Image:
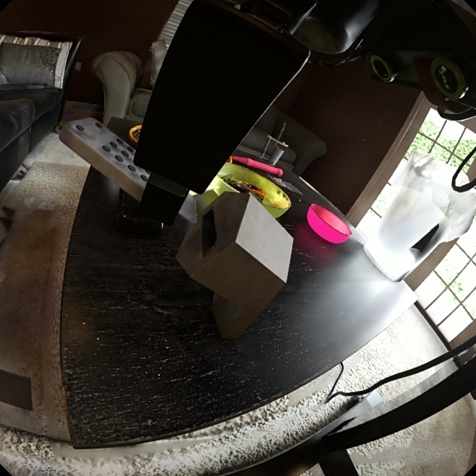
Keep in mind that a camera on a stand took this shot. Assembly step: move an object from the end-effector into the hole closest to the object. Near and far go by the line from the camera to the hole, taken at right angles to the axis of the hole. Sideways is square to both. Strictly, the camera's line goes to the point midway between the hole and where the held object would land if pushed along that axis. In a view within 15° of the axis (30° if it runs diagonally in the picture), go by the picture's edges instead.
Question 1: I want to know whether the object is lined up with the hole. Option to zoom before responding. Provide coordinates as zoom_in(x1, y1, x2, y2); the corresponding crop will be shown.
zoom_in(40, 110, 260, 330)
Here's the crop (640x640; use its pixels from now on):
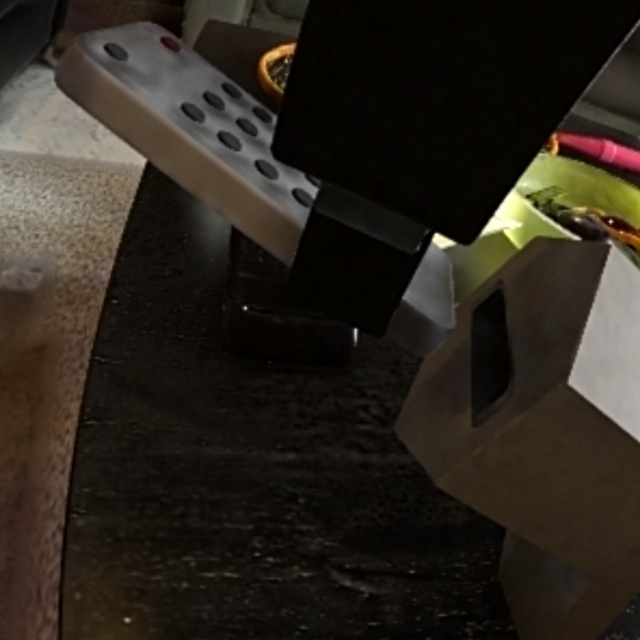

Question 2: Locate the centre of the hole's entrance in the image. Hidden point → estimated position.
[490, 343]

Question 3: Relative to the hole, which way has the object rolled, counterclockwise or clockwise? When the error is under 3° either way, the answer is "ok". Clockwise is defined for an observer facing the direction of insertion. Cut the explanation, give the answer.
Counterclockwise

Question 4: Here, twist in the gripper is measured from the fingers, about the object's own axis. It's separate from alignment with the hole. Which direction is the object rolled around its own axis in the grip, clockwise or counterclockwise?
Counterclockwise

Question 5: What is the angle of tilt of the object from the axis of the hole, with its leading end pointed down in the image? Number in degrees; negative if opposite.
-1

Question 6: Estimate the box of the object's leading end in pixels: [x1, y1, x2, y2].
[429, 260, 459, 363]

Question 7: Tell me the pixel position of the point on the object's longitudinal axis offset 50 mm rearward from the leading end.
[270, 174]

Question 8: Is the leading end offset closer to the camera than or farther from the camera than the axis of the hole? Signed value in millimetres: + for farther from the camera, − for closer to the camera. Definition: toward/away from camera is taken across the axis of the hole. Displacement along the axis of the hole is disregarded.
0.7

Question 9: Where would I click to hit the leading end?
[443, 306]

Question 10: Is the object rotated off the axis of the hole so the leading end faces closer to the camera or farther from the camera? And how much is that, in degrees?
Closer, 1°

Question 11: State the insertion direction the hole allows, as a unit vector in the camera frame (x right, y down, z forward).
[0.65, 0.55, 0.52]

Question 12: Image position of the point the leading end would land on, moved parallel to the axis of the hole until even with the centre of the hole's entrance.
[488, 343]
